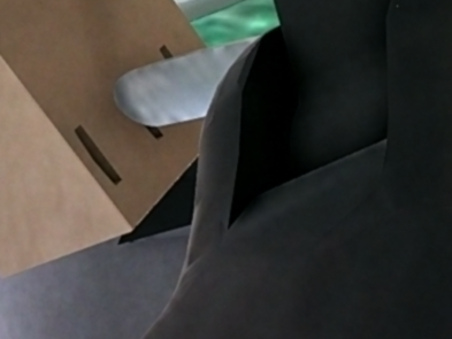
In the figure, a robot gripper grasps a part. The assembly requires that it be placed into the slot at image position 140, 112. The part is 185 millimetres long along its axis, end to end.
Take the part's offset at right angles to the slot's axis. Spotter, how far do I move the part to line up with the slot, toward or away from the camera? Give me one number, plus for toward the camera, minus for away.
-10 mm
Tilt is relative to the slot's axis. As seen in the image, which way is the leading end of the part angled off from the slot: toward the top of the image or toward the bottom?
top
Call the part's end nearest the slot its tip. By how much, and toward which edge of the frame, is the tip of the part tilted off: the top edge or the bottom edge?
5° toward the top edge
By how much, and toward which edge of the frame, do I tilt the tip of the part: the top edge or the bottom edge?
5° toward the bottom edge
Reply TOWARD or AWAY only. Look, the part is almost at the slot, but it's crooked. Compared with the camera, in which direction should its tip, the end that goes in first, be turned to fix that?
TOWARD
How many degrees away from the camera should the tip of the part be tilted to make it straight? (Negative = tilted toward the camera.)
-9°
